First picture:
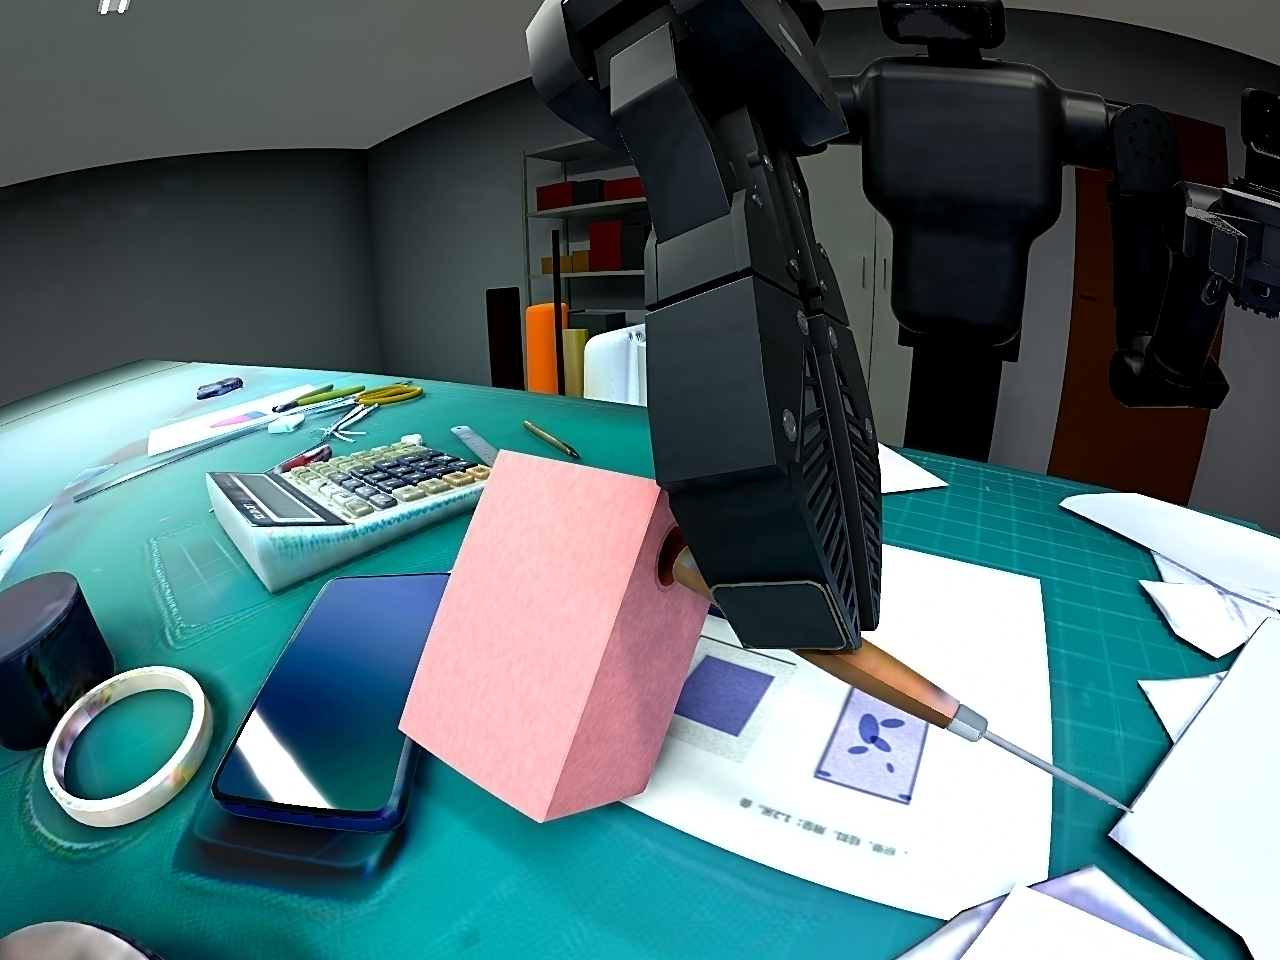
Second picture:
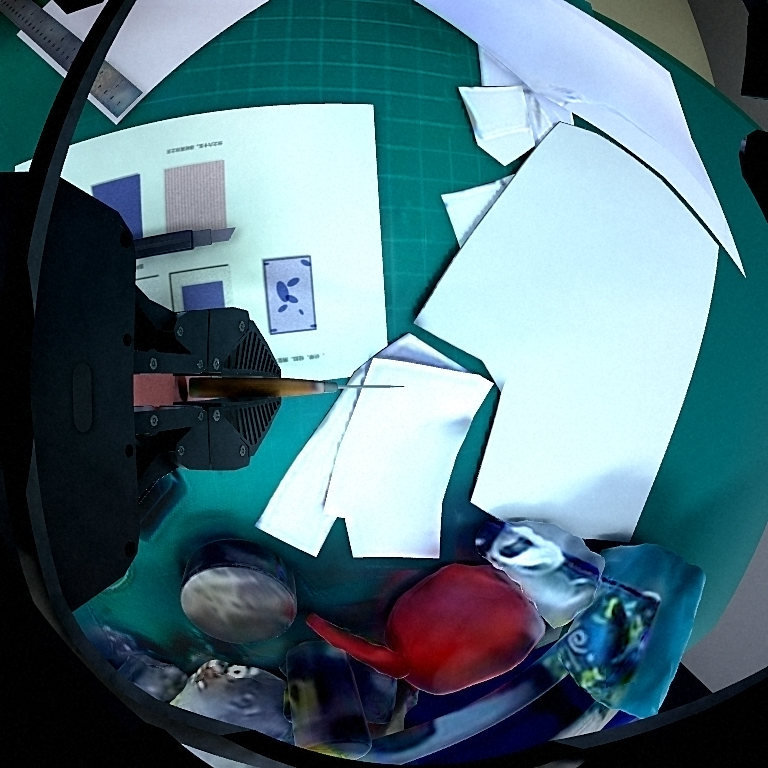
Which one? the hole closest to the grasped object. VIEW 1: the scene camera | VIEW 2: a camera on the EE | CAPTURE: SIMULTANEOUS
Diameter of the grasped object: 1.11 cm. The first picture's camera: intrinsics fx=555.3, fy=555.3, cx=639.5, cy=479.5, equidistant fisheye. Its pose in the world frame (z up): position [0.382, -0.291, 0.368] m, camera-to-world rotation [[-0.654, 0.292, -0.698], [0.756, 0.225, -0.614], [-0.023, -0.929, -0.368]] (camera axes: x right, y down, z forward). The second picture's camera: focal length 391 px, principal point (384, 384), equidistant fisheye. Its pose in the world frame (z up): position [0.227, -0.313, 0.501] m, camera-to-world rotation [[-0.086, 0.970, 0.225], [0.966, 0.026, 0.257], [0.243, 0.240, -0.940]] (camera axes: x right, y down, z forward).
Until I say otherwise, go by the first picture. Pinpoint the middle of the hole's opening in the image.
(673, 555)
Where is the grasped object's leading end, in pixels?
(683, 560)
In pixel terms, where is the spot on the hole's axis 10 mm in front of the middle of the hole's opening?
(707, 565)
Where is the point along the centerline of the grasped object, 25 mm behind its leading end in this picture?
(763, 608)
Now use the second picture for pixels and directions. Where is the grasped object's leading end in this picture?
(188, 387)
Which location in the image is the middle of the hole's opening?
(182, 387)
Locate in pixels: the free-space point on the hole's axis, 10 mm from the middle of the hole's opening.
(200, 384)
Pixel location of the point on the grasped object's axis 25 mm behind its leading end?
(233, 387)
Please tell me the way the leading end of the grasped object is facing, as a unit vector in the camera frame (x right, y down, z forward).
[-0.90, 0.00, -0.43]
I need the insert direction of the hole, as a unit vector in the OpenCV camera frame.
[-0.97, 0.14, -0.22]
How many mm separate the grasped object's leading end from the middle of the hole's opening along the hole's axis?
3.4 mm
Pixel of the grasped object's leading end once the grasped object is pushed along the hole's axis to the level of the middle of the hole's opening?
(183, 388)
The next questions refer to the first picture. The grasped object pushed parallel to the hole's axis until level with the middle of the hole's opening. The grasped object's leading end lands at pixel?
(672, 557)
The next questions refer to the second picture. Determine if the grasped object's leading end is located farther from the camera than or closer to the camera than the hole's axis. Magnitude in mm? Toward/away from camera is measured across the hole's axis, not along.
0.2 mm farther
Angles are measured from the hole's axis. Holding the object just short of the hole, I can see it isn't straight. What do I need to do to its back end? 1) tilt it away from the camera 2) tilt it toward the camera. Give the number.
2
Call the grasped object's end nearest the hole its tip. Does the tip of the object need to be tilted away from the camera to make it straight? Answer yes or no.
yes
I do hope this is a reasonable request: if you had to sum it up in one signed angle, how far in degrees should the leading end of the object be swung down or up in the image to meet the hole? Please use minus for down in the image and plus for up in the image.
-7.9°
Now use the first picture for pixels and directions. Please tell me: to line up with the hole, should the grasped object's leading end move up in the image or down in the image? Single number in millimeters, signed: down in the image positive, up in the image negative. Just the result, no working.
-0.4
